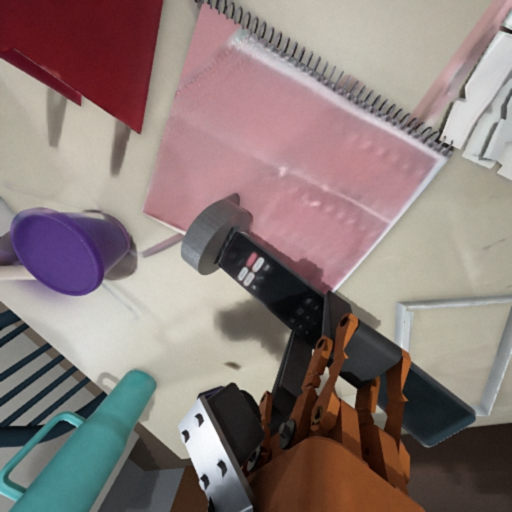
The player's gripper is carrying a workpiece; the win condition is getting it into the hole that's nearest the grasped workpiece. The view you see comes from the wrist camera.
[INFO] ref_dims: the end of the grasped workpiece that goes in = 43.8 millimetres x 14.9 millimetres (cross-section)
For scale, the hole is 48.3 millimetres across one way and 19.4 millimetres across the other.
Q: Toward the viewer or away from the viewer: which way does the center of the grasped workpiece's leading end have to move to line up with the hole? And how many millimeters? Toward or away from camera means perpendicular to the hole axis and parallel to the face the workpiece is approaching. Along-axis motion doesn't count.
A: Can't tell exactly from this view: somewhere between 6 mm toward and 7 mm away. I'd look again from closer, or from another side.

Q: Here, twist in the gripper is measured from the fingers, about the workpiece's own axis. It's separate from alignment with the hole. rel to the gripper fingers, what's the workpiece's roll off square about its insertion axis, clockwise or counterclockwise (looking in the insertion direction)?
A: clockwise

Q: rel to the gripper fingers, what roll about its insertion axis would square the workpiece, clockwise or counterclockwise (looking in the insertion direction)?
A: counterclockwise

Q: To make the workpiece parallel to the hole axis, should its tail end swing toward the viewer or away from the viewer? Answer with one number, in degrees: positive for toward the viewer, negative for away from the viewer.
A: -3

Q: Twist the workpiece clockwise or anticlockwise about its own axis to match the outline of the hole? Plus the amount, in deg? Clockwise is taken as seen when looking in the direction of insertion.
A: 5° anticlockwise

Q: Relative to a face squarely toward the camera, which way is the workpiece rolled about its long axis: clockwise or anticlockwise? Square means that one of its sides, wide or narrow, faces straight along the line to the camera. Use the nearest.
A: Anticlockwise

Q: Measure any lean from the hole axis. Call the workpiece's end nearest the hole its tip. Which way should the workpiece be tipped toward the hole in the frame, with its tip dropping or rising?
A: dropping

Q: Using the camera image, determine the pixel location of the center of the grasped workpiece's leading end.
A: (229, 247)

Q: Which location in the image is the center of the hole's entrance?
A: (226, 245)

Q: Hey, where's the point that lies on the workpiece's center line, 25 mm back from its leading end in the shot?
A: (247, 261)

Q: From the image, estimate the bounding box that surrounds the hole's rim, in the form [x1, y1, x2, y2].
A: [212, 224, 241, 265]

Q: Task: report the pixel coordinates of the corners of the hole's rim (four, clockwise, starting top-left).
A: (231, 226), (241, 224), (222, 260), (212, 265)

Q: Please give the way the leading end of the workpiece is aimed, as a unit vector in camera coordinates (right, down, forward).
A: [-0.75, -0.60, 0.27]

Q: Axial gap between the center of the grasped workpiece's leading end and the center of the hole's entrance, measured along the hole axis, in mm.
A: 4 mm

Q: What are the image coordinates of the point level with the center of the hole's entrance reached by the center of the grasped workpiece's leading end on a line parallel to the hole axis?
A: (226, 245)
